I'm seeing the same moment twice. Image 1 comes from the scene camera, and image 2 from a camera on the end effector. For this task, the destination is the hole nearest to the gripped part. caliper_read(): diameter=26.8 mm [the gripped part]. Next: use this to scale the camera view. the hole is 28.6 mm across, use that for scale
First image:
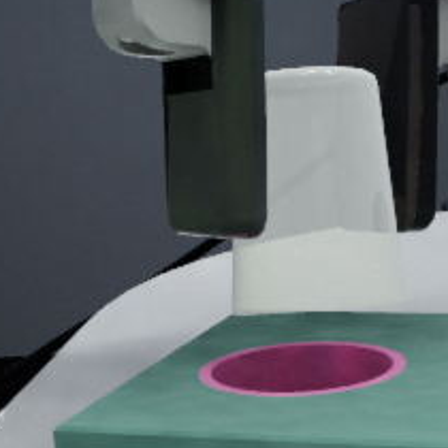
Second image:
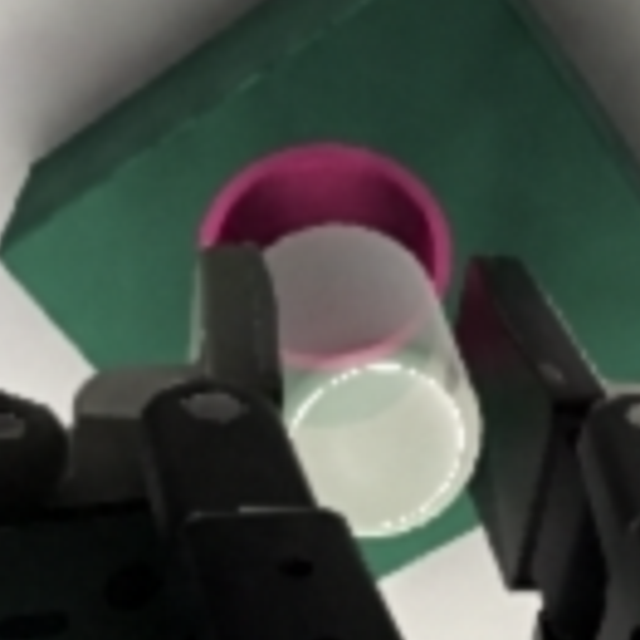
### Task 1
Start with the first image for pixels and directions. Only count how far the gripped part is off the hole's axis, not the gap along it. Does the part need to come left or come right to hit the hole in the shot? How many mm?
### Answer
Left, 3.2 mm
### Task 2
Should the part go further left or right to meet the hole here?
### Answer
left
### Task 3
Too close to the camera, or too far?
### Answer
Too close.
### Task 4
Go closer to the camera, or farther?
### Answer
Farther.
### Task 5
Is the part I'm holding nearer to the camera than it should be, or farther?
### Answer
It's nearer than it should be.
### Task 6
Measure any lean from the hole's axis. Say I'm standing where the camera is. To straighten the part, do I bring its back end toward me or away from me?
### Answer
Toward
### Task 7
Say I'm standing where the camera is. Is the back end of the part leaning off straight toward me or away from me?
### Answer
Away
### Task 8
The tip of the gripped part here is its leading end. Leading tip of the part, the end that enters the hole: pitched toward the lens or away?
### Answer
Toward the lens
